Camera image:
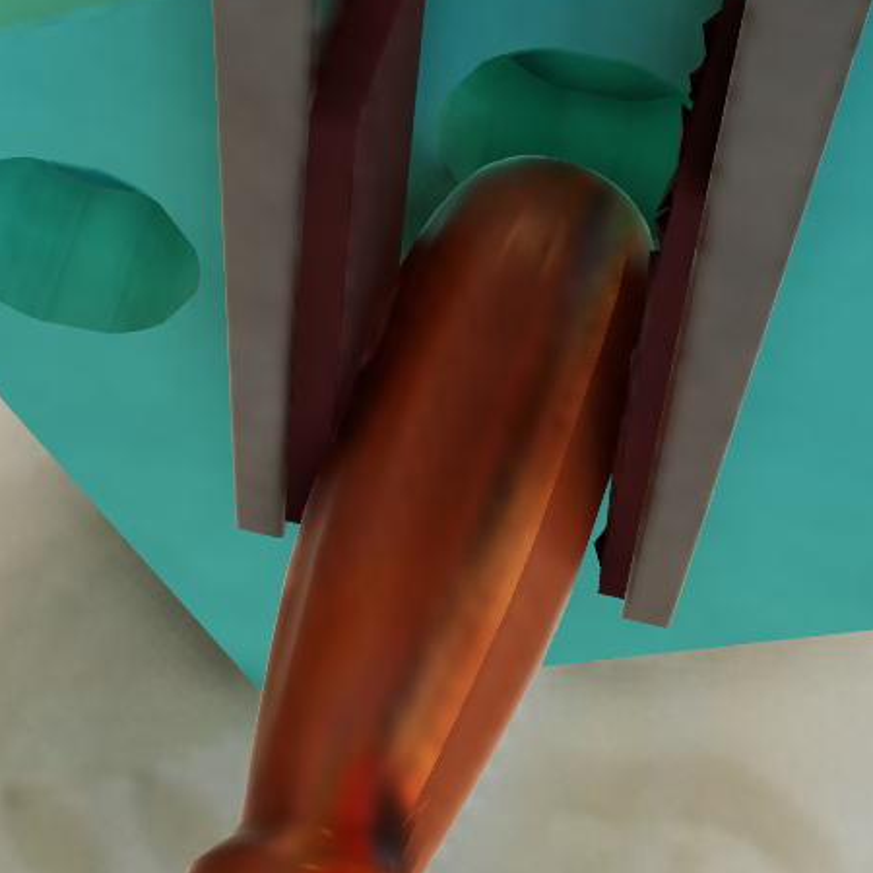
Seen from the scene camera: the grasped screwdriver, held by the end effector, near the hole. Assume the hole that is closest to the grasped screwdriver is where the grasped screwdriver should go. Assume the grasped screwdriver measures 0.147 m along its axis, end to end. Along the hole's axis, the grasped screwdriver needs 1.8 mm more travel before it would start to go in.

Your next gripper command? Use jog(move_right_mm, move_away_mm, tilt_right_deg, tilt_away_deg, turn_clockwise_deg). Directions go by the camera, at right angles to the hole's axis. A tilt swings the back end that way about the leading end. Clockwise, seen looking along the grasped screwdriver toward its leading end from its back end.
jog(0.1, -2.8, 6, -8, 0)
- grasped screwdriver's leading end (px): (567, 191)
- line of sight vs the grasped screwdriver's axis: 57 degrees
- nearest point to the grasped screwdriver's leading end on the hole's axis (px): (573, 168)
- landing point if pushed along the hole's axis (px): (571, 174)
